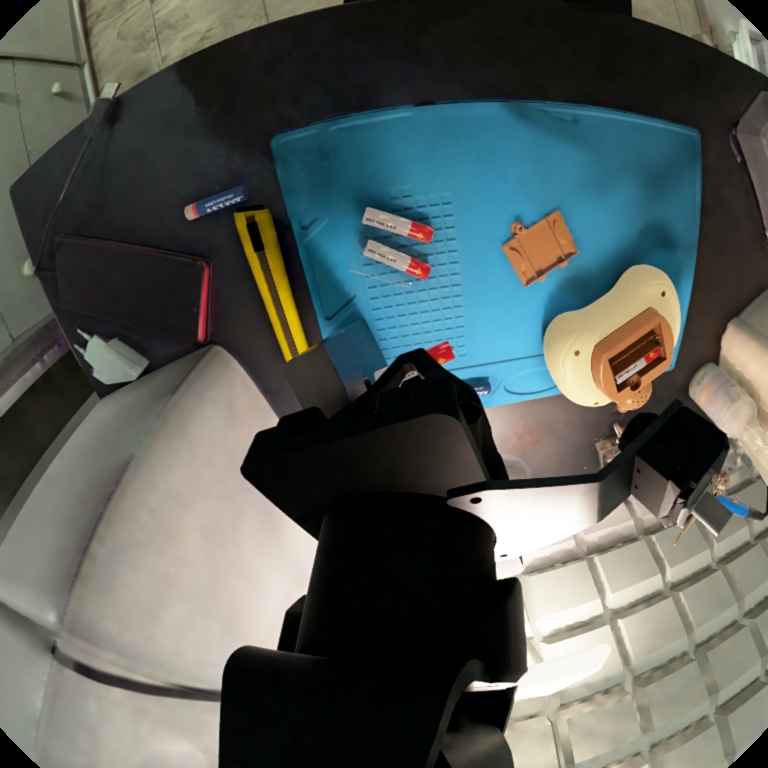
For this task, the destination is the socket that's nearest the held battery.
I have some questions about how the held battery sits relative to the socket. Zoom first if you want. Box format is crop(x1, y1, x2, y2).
crop(310, 340, 410, 440)
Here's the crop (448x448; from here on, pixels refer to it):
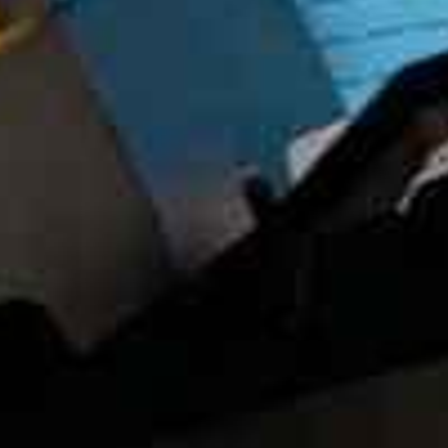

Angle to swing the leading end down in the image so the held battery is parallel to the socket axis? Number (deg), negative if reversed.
0

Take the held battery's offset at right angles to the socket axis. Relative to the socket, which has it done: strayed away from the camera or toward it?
away

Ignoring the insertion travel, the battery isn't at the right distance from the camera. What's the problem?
It's too far from the camera.
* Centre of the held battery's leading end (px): x=305, y=185
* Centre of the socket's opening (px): x=262, y=204
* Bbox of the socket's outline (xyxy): [238, 157, 286, 250]
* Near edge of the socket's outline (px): x=249, y=209
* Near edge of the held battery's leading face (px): x=296, y=189
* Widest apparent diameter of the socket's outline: 102 px
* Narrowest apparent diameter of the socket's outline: 27 px
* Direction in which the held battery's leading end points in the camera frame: [-0.90, 0.39, 0.22]
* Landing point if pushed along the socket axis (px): x=283, y=195
